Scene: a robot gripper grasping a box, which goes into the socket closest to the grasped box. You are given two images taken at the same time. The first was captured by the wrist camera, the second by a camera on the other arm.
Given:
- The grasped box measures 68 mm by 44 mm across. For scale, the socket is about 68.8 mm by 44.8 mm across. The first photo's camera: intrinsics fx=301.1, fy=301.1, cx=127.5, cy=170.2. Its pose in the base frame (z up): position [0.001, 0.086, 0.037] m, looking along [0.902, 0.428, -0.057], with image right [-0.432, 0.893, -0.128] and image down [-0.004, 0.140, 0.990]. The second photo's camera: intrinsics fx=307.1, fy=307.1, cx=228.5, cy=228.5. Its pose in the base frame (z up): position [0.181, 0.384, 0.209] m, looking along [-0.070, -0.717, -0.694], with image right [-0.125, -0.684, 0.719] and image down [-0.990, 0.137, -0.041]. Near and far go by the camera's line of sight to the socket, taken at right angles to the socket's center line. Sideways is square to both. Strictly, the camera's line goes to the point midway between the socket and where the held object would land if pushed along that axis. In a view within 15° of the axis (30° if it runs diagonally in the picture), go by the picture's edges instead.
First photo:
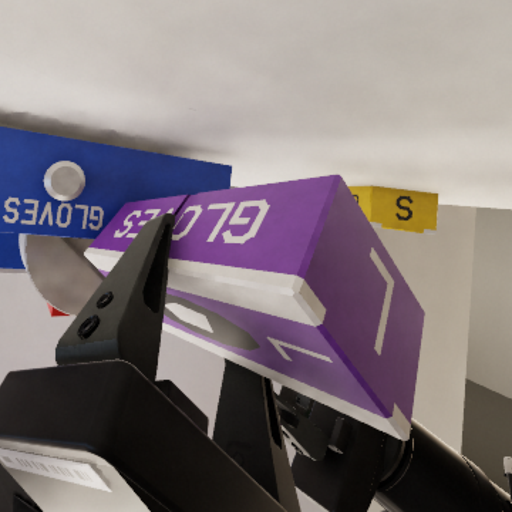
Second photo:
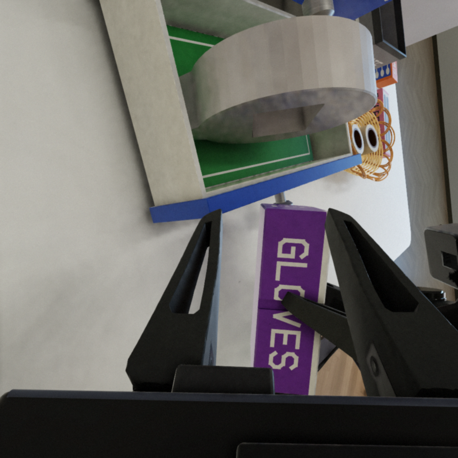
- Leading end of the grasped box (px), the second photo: (291, 207)
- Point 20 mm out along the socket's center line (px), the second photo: (285, 150)
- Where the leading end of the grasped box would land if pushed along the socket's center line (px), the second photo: (282, 122)
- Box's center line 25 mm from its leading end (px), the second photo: (289, 240)
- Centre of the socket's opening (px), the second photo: (282, 123)
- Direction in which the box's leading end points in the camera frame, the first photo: [-0.52, 0.16, 0.84]
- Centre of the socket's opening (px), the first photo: (103, 241)
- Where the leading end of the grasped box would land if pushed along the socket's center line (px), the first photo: (104, 242)
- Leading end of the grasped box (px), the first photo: (138, 262)
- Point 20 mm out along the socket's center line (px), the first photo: (112, 246)
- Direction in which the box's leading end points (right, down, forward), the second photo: [0.06, -0.99, -0.13]
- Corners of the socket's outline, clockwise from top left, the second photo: (253, 113), (325, 103), (304, 130), (251, 137)

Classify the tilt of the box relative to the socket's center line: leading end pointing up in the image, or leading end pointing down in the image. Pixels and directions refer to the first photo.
Down

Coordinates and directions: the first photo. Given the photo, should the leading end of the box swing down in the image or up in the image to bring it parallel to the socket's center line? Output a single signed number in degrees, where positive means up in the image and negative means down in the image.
11
